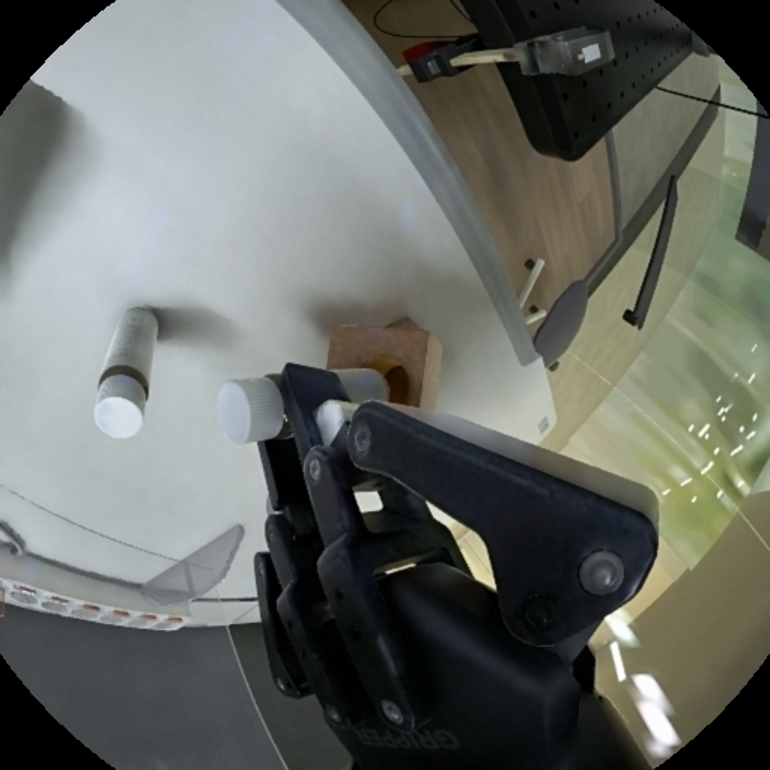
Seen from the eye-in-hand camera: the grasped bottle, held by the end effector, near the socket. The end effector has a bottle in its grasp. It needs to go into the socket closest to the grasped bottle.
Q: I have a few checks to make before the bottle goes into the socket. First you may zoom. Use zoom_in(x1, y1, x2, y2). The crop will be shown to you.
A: zoom_in(240, 230, 520, 510)
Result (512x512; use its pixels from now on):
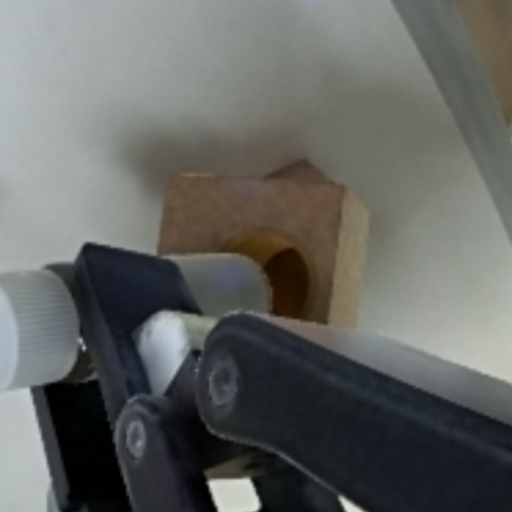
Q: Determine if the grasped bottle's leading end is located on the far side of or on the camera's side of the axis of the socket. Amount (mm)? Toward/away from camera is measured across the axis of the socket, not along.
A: Far side, 5 mm
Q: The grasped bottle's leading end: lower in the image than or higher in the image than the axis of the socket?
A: Lower
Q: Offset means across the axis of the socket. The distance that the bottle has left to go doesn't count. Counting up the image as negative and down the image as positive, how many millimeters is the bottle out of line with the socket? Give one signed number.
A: +4 mm
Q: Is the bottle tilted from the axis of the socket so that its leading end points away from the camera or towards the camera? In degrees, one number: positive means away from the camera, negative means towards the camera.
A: -15
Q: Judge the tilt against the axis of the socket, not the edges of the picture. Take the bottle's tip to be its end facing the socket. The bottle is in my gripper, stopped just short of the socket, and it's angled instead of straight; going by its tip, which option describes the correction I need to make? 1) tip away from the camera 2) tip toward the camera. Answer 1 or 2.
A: 1
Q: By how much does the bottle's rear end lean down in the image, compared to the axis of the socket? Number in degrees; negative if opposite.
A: 6
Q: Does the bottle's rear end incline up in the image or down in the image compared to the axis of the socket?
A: Down
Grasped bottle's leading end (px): (237, 297)
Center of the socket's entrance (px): (262, 283)
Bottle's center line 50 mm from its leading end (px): (98, 317)
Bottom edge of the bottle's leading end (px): (238, 339)
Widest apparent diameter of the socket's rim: 96 px
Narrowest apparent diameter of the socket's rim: 91 px
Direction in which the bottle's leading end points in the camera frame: [0.53, -0.06, 0.84]
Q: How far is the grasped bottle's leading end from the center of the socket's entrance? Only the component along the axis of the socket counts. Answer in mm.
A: Can't tell exactly from this far: about 0 to 16 mm. A closer look would settle it.
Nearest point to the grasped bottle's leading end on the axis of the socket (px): (255, 282)
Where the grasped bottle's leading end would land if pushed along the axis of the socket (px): (245, 297)
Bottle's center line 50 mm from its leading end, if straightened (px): (148, 296)
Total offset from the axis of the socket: 6 mm
